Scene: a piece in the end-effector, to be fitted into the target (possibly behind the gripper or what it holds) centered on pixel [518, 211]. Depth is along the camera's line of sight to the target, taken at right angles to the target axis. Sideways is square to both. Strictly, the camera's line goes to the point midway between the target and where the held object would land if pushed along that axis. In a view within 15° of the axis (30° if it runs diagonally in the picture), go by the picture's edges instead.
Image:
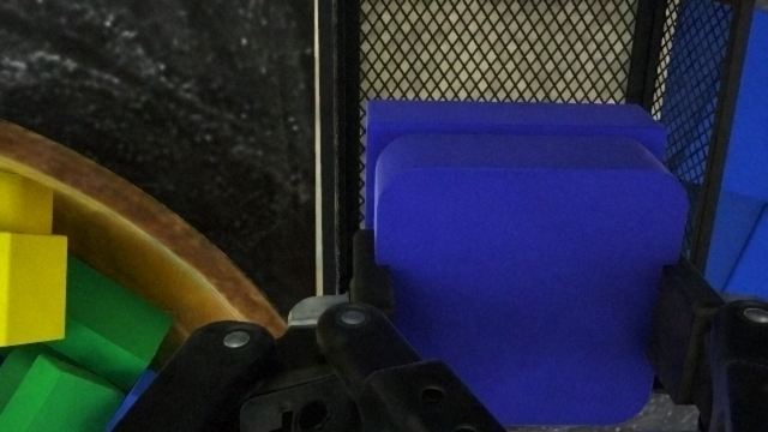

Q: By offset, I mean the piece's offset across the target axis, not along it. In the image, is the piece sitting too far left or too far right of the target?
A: Left
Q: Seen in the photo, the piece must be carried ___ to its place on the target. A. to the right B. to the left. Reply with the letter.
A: A
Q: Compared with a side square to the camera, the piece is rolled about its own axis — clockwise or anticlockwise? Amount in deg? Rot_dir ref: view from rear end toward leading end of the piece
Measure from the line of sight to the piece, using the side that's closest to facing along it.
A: 23° clockwise
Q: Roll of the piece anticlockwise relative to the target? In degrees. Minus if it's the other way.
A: -1
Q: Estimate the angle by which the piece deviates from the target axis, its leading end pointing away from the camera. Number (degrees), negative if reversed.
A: -3
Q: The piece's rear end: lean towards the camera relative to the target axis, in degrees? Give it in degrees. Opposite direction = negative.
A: -3
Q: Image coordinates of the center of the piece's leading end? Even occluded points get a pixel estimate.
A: (493, 226)
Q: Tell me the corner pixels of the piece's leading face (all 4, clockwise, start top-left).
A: (366, 98), (640, 103), (602, 336), (362, 334)
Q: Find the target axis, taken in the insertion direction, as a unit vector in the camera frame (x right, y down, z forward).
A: [0.00, -0.37, 0.93]
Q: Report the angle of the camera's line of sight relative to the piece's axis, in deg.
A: 27
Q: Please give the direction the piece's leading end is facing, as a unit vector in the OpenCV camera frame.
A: [-0.03, -0.41, 0.91]
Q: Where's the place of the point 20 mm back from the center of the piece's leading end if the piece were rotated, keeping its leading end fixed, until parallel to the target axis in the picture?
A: (504, 260)
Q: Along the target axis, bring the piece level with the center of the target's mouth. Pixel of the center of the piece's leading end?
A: (490, 219)
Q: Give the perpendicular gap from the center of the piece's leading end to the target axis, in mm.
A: 7.4
